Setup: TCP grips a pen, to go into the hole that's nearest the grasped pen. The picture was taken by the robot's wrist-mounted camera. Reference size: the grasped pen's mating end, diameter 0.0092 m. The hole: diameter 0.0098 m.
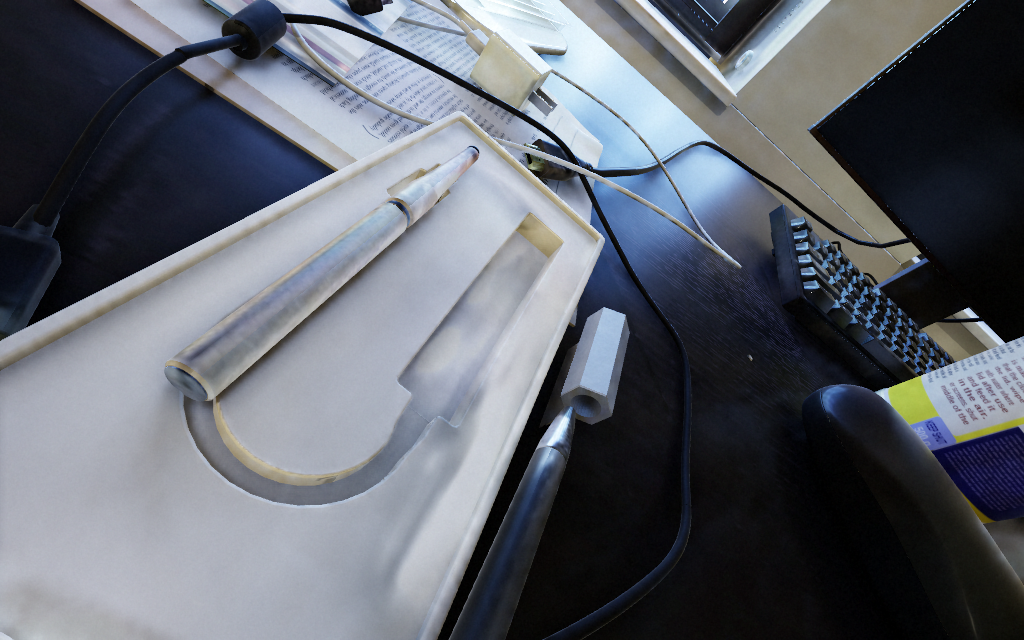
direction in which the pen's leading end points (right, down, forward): [0.35, -0.43, 0.83]
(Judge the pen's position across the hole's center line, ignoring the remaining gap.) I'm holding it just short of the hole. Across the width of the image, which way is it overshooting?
To the left.
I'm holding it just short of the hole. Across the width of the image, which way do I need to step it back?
To the right.
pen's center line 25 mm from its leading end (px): (546, 468)
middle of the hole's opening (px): (585, 406)
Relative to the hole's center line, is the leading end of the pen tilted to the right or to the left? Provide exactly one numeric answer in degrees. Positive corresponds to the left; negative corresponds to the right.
-3
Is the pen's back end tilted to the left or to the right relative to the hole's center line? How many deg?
left, 3°
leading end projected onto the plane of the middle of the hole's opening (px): (572, 400)
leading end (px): (569, 411)
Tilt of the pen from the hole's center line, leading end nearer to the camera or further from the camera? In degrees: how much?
further, 9°
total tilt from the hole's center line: 10°
